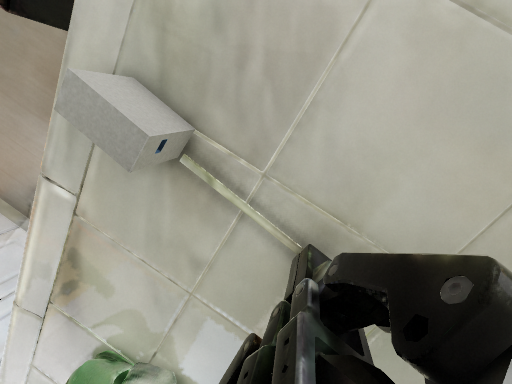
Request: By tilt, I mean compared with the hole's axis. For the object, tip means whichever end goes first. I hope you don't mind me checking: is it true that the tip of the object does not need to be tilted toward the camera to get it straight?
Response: Yes
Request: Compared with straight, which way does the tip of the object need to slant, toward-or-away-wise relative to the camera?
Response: Away from the camera
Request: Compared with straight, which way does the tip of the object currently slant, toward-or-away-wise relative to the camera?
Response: Toward the camera
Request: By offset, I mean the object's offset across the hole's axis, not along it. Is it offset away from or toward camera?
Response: Away
